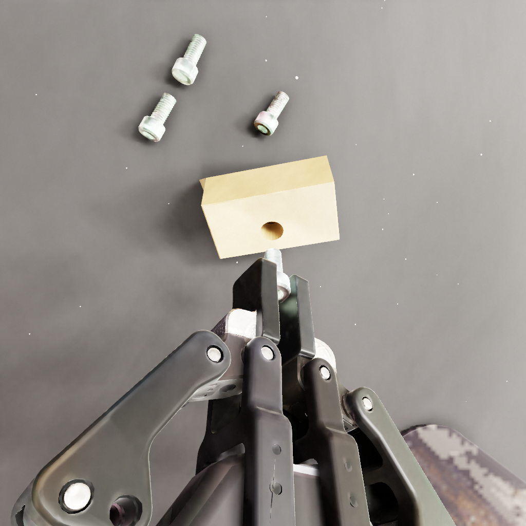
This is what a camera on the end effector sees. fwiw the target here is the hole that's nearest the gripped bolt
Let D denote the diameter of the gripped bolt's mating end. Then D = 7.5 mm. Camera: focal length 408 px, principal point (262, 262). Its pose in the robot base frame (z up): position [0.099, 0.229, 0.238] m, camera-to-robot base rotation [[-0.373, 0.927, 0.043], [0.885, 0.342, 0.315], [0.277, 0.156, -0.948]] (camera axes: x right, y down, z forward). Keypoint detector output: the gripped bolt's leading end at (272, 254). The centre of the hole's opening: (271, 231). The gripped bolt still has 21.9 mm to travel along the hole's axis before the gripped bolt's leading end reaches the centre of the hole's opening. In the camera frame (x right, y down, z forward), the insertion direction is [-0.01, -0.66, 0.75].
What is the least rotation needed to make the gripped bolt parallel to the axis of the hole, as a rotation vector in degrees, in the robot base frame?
[1, -1, -1]
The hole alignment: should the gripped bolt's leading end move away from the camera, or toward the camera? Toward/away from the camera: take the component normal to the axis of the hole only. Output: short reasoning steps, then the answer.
Leading end at (272, 254), hole at (271, 231)
Gap along the axis ≈ 21.9 mm
Pushed straight in, it lands at (271, 225)
Its miss has a component of 5.8 px toward the camera
Scale that way ≈ 1.68 px/mm
Offset = 5.8 / 1.68 = 3.5 mm
=> away
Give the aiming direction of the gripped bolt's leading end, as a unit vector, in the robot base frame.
[-0.59, -0.02, -0.81]
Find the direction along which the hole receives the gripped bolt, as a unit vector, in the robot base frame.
[-0.57, 0.00, -0.82]
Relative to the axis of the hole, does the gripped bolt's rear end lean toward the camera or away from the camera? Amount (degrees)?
2° away
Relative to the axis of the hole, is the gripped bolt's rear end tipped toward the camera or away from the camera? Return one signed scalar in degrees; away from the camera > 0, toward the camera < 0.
2
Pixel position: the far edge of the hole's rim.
(272, 240)
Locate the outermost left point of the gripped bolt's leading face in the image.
(264, 255)
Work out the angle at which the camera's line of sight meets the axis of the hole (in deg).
37
